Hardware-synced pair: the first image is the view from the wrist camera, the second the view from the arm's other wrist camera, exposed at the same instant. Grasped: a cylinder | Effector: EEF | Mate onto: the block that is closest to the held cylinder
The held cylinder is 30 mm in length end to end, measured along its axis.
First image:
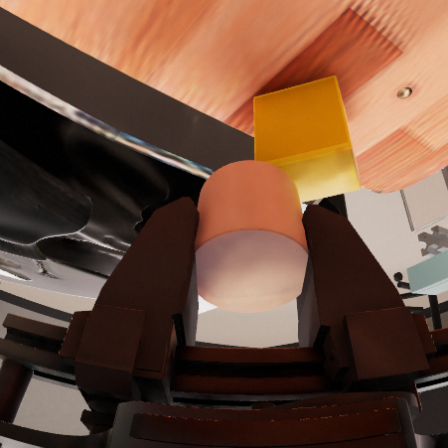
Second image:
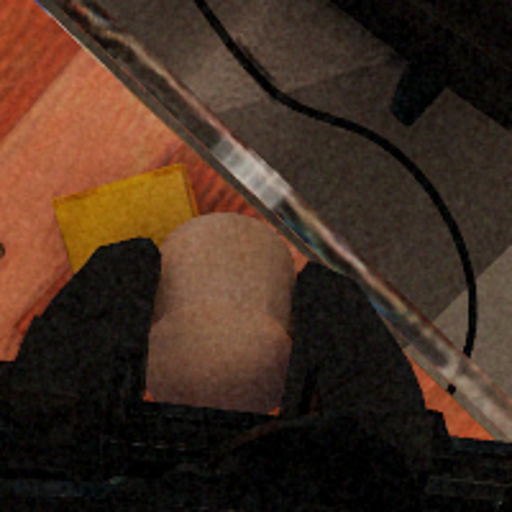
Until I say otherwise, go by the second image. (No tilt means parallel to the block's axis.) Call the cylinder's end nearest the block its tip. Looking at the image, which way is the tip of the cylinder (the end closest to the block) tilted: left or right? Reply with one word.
right
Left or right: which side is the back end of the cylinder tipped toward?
Left
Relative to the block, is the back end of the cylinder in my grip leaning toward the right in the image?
No
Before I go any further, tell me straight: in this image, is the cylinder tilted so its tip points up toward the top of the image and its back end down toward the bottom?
Yes
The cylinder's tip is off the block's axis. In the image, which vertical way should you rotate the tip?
Down
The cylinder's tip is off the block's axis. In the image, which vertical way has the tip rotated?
Up
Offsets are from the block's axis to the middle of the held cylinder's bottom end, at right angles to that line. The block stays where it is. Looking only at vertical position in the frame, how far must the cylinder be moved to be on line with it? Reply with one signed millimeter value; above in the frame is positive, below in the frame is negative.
+5 mm
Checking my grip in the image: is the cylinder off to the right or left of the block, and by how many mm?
Right, 19 mm
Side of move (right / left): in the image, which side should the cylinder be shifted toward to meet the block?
Left
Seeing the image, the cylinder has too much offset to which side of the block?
The right
